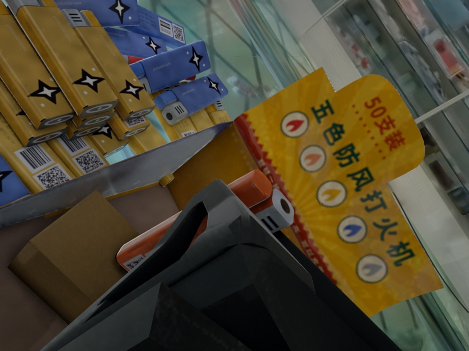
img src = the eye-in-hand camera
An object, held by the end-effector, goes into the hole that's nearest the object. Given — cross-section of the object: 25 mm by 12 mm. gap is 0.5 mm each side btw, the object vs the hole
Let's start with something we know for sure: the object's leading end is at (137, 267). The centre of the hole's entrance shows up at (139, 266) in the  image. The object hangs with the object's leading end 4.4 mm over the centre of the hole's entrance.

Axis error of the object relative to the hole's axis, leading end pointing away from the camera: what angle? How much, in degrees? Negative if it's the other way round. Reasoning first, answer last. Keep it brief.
Leading end at (137, 267)
50 mm back along its center line: (213, 227)
If it were straight, that would be at (196, 232)
The difference has a component of 18.7 px farther from the camera
At about 1.87 px/mm, that's 18.7 / 1.87 = 10.0 mm
Its back end leans asin(10.0 / 50) = 12° that way, so its leading end points closer to the camera
=> -12

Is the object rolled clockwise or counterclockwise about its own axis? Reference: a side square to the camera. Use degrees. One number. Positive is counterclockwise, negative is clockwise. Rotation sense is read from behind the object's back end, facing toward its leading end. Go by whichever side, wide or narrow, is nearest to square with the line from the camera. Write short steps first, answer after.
Across its leading end, its midline runs from (119, 250) to (156, 283)
Square to the camera, that would run from (126, 243) to (149, 290)
So it's rolled about 28° counterclockwise
=> +28

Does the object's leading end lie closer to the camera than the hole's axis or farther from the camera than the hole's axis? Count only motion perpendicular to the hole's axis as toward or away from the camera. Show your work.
Leading end at (137, 267), hole at (139, 266)
Gap along the axis ≈ 4.4 mm
Pushed straight in, it lands at (133, 269)
Its miss has a component of 5.9 px closer to the camera
Scale that way ≈ 1.87 px/mm
Offset = 5.9 / 1.87 = 3.2 mm
=> closer

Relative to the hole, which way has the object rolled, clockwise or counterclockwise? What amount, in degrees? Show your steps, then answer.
Across its leading end, its midline runs from (119, 250) to (156, 283)
Matched to the hole, that would run from (120, 247) to (154, 285)
So it's rolled about 8° counterclockwise
=> counterclockwise, 8 degrees

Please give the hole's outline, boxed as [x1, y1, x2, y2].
[111, 239, 164, 295]

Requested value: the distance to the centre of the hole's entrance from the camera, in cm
18.8 cm

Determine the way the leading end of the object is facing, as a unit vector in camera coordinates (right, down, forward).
[-0.76, 0.45, 0.48]

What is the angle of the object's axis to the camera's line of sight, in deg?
42 degrees
